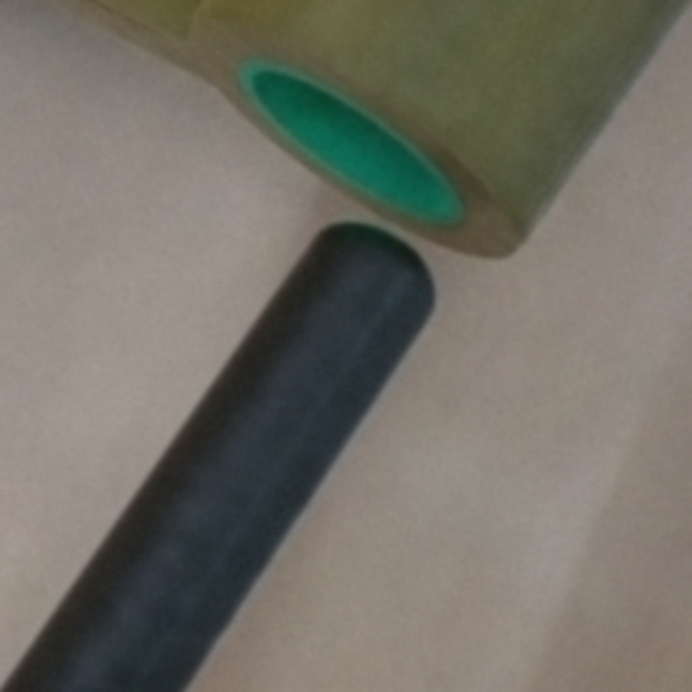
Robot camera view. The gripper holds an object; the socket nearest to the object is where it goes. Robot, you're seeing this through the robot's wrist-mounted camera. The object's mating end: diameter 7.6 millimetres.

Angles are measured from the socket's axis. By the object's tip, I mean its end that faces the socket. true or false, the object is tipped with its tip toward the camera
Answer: false
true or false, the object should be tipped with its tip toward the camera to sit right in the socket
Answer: true
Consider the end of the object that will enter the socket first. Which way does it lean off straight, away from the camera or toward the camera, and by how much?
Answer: Away from the camera, 8.2°
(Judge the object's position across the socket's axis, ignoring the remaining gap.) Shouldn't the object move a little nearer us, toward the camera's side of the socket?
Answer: No
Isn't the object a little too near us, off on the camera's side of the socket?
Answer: Yes
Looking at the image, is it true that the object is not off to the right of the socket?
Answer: No
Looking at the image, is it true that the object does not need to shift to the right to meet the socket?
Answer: Yes
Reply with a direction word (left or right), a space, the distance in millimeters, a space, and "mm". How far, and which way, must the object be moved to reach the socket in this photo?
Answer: left 5 mm
